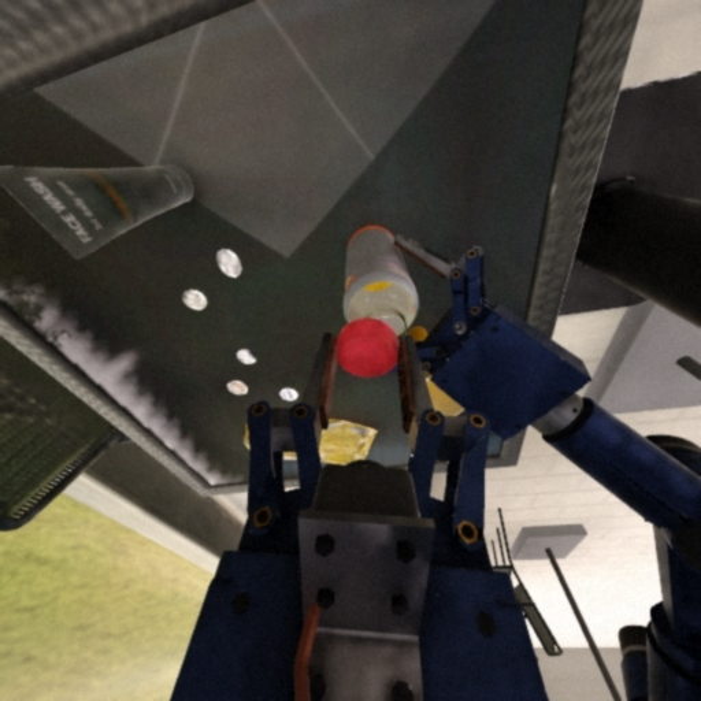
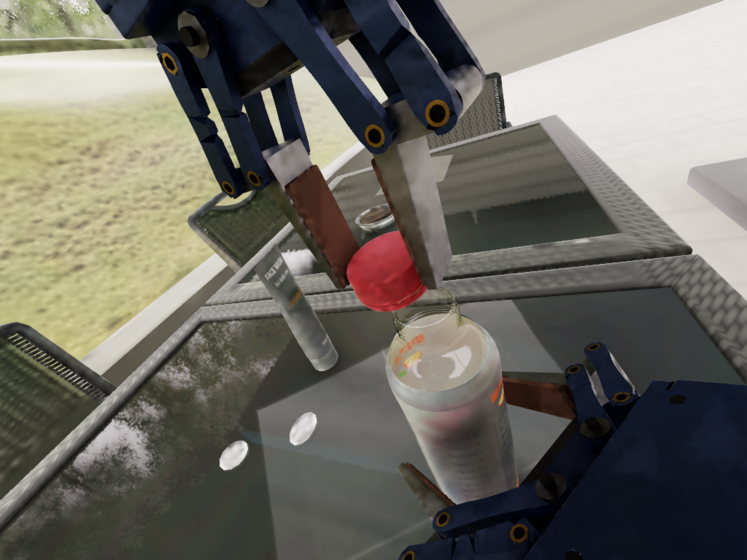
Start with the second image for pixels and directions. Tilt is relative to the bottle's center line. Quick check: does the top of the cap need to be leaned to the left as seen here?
No.
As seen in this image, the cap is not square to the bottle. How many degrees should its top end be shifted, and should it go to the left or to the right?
8 degrees, to the right
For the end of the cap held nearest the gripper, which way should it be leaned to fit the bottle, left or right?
right
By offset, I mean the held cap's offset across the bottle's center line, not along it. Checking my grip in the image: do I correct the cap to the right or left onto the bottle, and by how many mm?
Right, 8 mm
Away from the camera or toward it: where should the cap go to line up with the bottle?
Toward it
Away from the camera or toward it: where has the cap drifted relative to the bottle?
Away from it
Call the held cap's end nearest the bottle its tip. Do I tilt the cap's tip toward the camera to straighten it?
Yes.
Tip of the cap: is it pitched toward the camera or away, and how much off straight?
Away, 6°
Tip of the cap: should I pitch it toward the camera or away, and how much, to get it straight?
Toward, 6°
